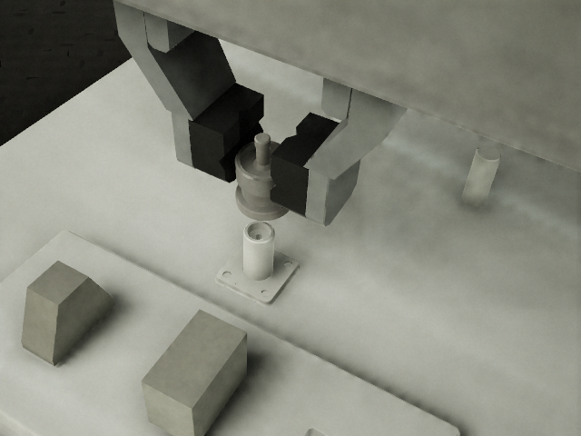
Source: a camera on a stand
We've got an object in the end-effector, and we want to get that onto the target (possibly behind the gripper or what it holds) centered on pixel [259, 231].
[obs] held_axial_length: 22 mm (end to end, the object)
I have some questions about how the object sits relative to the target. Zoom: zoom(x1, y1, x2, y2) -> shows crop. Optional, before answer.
zoom(160, 80, 350, 270)
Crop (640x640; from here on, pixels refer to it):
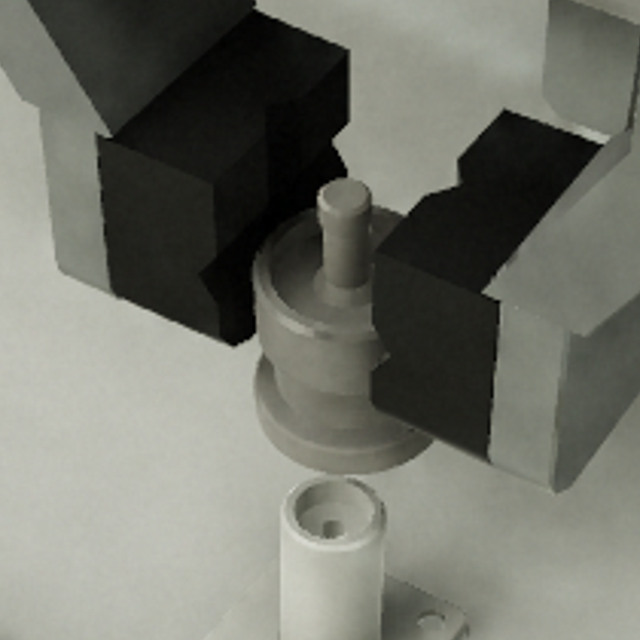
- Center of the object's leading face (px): (353, 403)
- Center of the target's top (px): (333, 509)
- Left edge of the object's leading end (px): (255, 403)
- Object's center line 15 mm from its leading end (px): (347, 265)
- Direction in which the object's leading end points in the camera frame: [0.00, 0.63, 0.78]
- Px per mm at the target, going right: 12.8
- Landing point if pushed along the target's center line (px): (350, 492)
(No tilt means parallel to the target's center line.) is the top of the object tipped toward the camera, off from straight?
yes
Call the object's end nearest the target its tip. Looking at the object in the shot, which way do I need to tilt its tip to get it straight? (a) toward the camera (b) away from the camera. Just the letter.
a
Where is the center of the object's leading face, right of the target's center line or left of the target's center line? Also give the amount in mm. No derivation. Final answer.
1 mm right
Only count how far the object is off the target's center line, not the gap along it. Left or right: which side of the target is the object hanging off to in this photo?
right
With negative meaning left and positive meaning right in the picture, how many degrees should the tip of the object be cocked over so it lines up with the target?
-3°
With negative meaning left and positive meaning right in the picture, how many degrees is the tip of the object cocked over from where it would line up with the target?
3°
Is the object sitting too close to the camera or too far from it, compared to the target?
Too far
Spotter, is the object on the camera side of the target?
No
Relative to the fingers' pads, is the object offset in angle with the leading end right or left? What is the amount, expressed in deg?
0°
